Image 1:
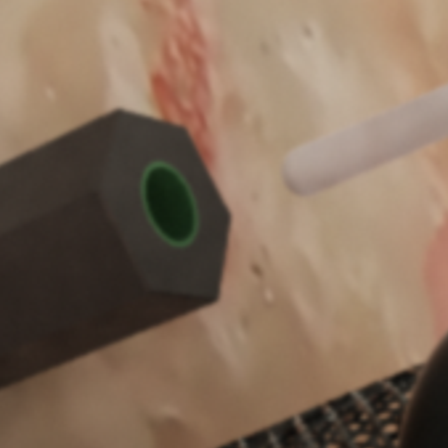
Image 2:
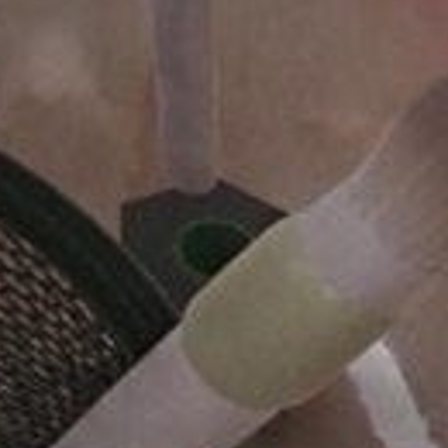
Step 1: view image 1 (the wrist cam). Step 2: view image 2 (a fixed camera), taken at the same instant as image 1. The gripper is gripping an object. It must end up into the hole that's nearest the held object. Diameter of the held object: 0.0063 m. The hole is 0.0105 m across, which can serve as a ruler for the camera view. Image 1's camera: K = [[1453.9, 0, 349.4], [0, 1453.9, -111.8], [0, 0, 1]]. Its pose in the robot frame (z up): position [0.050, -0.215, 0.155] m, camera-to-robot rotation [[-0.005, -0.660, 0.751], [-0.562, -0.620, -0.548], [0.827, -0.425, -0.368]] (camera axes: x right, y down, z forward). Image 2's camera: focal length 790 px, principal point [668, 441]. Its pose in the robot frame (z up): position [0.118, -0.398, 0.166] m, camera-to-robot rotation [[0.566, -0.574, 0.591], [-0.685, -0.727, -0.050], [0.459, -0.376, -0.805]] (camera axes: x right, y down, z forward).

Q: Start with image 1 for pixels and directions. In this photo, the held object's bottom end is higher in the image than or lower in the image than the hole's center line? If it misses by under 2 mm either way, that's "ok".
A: lower

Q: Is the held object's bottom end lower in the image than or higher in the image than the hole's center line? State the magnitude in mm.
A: 3.1 mm lower

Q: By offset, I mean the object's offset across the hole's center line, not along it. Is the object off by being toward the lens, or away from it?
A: Toward the lens, 2.7 mm.
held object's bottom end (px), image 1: [285, 179]
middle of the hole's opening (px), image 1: [170, 203]
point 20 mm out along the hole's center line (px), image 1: [290, 150]
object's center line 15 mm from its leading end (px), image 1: [383, 137]
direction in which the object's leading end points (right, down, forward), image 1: [-0.83, 0.42, 0.38]
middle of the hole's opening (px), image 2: [218, 250]
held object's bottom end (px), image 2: [192, 184]
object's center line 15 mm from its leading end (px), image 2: [187, 104]
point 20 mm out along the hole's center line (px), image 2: [218, 167]
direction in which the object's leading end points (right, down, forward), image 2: [-0.45, 0.37, 0.81]
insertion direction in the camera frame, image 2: [-0.46, 0.38, 0.81]
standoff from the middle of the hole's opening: 19.1 mm
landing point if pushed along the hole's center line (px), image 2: [195, 263]
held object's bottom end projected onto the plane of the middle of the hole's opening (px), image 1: [168, 230]
